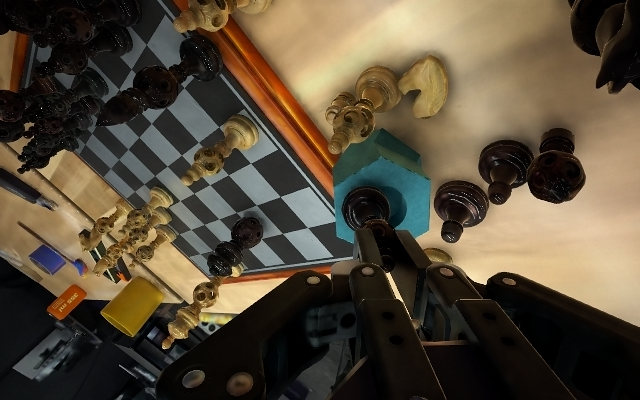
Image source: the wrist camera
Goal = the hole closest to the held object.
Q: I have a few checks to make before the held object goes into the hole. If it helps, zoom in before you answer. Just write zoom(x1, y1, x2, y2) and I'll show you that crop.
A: zoom(290, 150, 440, 300)
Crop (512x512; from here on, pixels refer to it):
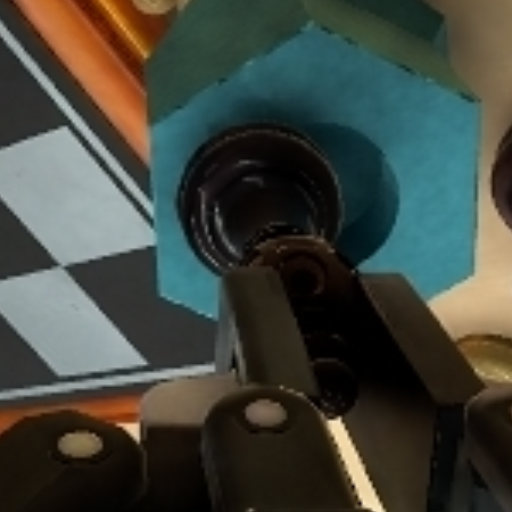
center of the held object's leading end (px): (255, 197)
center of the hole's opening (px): (315, 203)
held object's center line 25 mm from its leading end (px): (276, 258)
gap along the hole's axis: 2.7 mm
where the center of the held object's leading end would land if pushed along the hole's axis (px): (254, 191)
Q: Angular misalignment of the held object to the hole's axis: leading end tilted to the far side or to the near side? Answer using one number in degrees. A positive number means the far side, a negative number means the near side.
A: 0.5
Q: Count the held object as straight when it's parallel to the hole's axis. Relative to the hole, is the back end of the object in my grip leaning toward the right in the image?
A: Yes
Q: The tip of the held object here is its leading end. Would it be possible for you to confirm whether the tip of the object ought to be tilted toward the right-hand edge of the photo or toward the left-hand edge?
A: It ought to be tilted toward the right-hand edge.
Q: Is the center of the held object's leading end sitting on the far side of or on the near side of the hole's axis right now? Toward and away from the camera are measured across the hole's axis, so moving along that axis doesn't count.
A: near side
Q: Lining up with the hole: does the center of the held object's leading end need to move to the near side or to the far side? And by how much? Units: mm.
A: far side, 5.7 mm
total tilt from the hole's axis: 1.7°
